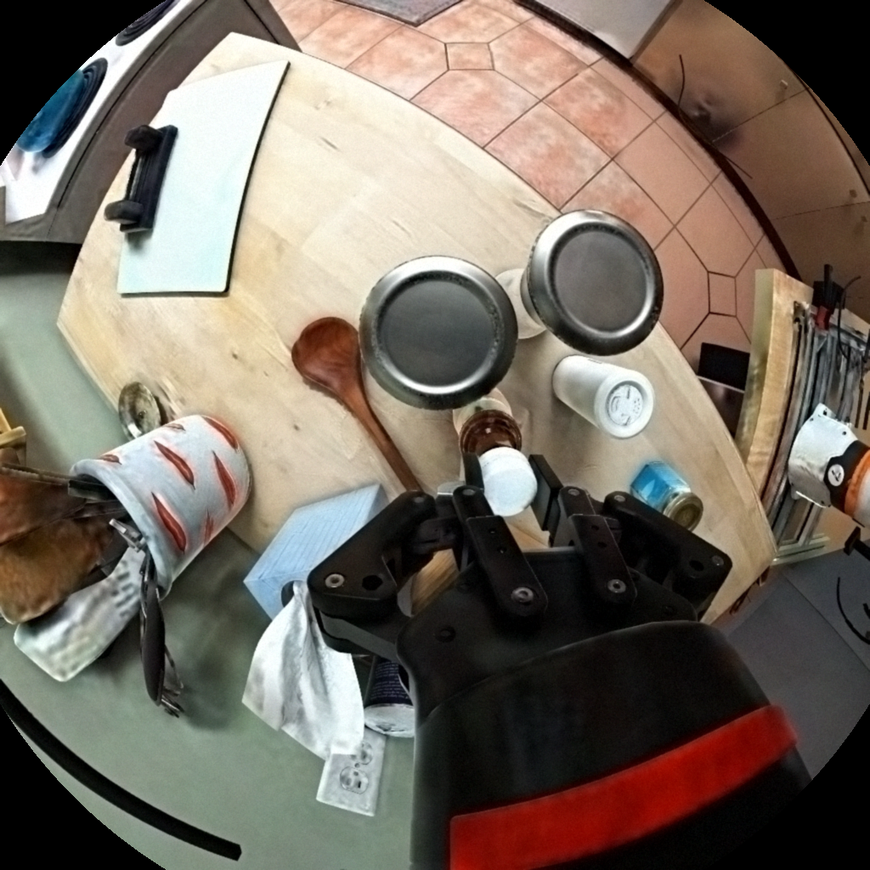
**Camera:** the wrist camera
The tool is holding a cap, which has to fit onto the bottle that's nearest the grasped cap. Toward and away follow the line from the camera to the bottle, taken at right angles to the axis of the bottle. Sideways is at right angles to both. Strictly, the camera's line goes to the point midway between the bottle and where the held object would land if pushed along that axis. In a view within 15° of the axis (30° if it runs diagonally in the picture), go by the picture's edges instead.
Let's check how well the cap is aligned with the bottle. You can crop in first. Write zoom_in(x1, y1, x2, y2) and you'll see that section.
zoom_in(420, 400, 560, 540)
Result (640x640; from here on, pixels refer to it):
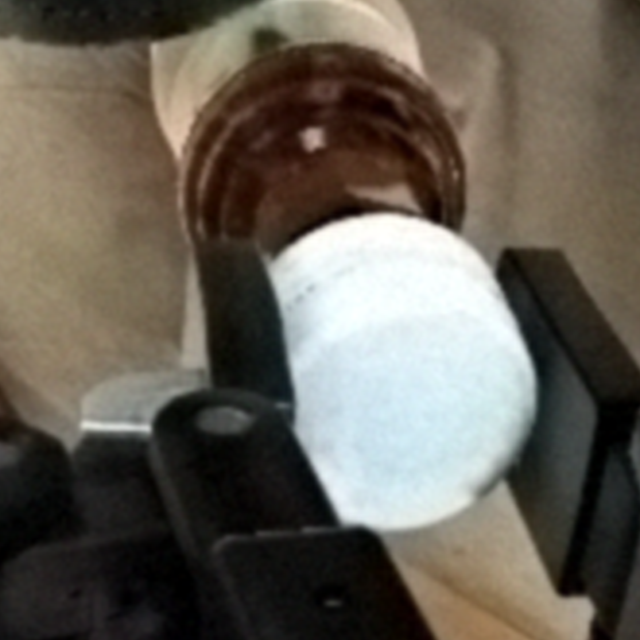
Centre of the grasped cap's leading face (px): (371, 334)
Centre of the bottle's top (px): (355, 284)
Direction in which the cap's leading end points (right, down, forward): [0.00, -0.37, 0.93]
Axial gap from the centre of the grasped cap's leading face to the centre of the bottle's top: 26.8 mm
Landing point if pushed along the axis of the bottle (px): (343, 247)

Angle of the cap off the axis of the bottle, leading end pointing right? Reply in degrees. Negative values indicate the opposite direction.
-1

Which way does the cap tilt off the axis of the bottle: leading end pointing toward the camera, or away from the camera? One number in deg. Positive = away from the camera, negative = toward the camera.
-5

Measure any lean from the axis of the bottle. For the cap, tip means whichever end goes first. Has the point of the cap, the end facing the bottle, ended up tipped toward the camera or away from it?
Toward the camera

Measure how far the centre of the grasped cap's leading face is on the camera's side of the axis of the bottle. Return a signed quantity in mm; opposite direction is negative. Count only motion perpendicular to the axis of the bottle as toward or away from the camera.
5.2
